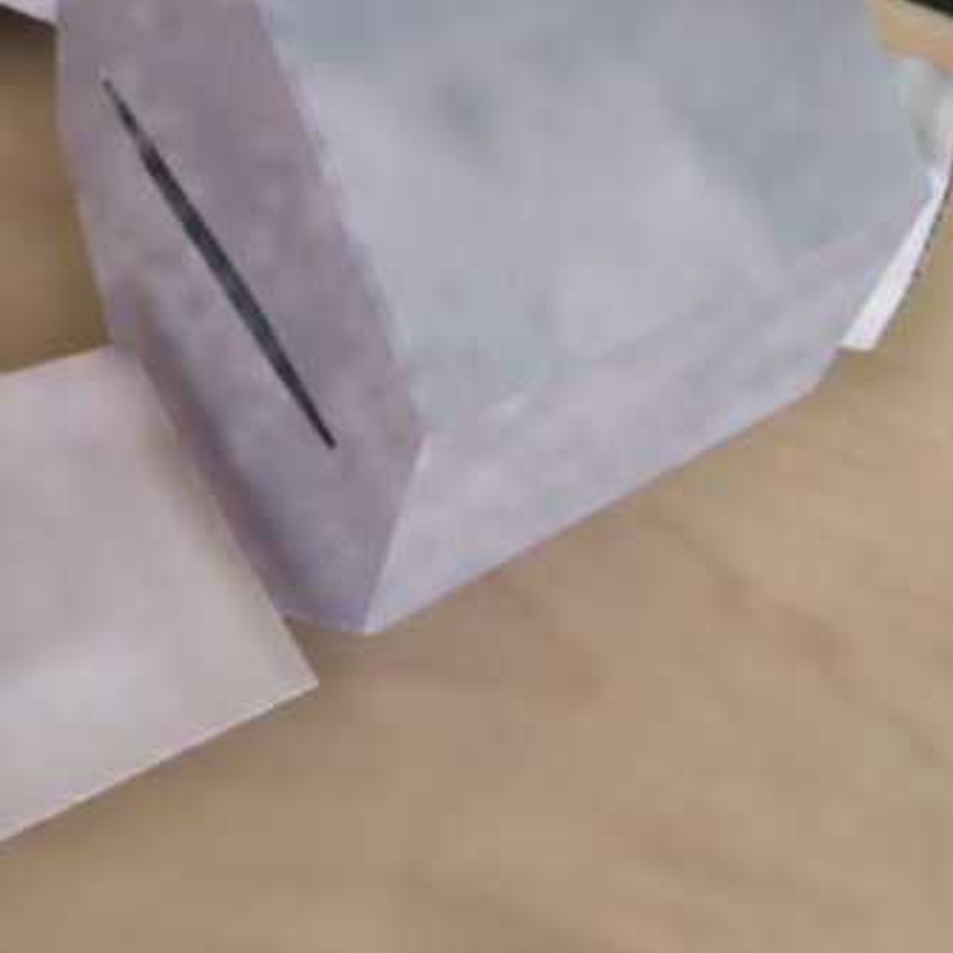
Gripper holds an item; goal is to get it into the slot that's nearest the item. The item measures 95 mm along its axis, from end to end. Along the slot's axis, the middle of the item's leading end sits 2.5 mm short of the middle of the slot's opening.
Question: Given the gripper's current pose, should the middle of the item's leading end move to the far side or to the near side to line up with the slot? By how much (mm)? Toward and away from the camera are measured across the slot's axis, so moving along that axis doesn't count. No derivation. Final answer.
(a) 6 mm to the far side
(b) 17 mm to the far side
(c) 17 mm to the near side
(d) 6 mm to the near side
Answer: c
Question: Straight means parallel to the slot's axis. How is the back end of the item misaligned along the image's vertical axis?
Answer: Tilted up
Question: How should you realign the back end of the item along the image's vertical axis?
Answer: Tilt it down
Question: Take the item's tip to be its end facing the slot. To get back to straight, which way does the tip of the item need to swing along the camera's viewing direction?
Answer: Toward the camera
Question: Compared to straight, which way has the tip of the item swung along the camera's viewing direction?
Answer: Away from the camera
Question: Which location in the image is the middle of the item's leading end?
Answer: [219, 507]
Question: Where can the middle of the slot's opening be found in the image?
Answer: [211, 252]
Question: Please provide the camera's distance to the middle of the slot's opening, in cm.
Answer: 14.5 cm
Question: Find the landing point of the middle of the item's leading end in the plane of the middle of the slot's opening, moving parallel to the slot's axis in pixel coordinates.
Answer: [247, 493]
